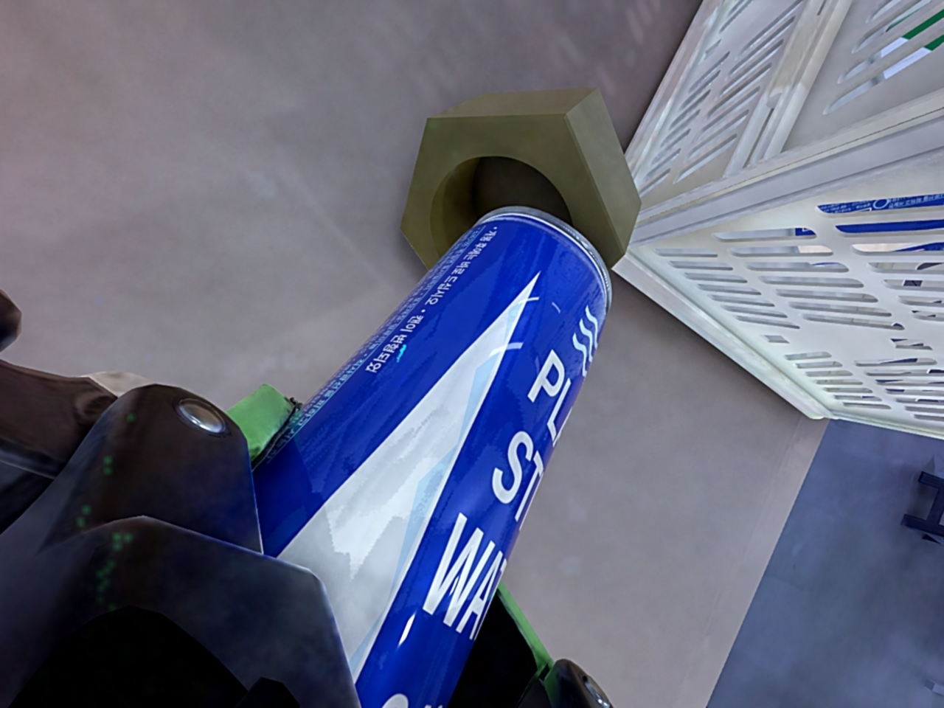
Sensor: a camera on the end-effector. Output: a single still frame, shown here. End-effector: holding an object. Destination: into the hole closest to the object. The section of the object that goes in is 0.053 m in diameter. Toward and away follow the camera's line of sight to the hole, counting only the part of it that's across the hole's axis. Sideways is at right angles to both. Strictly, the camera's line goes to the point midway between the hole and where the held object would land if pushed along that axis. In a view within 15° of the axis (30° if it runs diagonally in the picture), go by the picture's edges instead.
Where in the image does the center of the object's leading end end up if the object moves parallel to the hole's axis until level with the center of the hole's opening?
(543, 262)
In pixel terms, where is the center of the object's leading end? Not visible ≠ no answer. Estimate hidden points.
(531, 282)
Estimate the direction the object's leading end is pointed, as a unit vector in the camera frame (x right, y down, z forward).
[0.48, -0.70, 0.54]
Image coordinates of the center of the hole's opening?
(497, 240)
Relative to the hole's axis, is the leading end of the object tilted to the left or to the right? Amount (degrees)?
0 degrees
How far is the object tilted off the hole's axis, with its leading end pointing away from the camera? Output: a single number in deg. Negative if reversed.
-7
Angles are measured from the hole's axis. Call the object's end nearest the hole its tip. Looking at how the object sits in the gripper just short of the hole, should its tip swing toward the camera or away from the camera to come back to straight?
Its tip should swing 7° away from the camera.
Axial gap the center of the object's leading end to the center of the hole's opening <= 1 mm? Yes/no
no
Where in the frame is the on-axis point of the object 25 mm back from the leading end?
(497, 333)
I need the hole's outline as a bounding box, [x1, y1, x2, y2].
[430, 155, 574, 305]
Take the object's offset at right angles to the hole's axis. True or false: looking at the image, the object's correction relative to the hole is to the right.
False
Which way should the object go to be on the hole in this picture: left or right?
left
